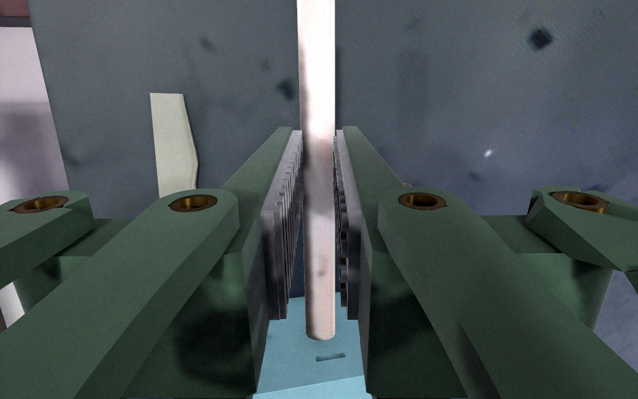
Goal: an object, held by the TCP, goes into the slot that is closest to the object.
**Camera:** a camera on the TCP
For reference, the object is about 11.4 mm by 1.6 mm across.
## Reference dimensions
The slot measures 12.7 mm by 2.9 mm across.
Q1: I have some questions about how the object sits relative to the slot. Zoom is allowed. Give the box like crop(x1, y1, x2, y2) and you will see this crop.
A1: crop(190, 189, 400, 399)
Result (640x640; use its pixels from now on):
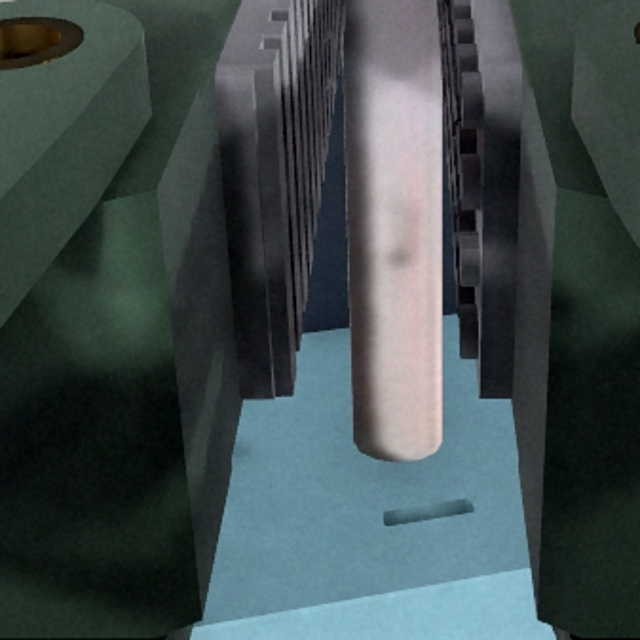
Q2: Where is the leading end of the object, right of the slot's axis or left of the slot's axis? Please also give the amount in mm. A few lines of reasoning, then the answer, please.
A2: Leading end at (397, 459), slot at (427, 512)
Gap along the axis ≈ 12.9 mm
Pushed straight in, it lands at (398, 542)
Its miss has a component of 29.2 px left
Scale that way ≈ 7.46 px/mm
Offset = 29.2 / 7.46 = 3.9 mm
Answer: Left, 3.9 mm
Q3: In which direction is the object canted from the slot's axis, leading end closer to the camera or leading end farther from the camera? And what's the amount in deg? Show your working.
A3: If it were straight, the object would be seen about 52° from end-on
It's seen about 53° from end-on
Its tail end leans 53 - 52 = 1° farther from the camera, so its leading end points closer to the camera
Answer: Closer, 1°
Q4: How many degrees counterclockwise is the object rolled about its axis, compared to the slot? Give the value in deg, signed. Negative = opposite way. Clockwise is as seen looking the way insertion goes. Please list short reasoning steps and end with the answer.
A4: Across its leading end, its midline runs from (360, 459) to (435, 460)
Matched to the slot, that would run from (361, 465) to (434, 454)
So it's rolled about 14° clockwise
Answer: -14
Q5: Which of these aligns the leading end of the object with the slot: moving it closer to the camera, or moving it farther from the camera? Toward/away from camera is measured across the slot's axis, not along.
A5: Farther
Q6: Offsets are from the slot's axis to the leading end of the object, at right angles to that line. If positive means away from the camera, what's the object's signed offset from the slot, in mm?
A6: -5.6 mm
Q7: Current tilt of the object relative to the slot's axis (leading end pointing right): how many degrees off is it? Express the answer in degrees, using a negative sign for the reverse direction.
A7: 0
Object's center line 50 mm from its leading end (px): (392, 91)
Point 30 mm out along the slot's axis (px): (427, 319)
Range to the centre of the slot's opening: 16.6 cm
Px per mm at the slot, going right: 7.3
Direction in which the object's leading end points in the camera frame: [0.01, 0.96, 0.28]
